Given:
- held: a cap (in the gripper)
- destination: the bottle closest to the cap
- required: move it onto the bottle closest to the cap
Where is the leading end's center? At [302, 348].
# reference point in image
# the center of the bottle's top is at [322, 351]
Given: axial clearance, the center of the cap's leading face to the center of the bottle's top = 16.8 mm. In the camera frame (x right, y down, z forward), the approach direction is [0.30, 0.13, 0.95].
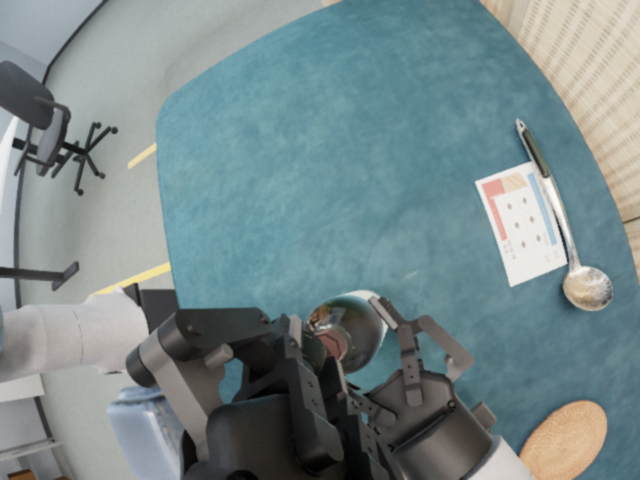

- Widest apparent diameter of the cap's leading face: 49 px
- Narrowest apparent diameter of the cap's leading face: 34 px
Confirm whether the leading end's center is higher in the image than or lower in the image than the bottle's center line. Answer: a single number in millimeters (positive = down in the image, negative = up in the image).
-5.1
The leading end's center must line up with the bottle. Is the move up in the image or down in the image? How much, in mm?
5.1 mm down
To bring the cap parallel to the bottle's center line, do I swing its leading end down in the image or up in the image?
Down
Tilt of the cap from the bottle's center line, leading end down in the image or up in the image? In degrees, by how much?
27.2° up
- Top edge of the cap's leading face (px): [298, 329]
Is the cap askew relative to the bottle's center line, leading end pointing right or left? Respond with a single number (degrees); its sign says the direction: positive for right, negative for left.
-1.8
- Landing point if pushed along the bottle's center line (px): [311, 343]
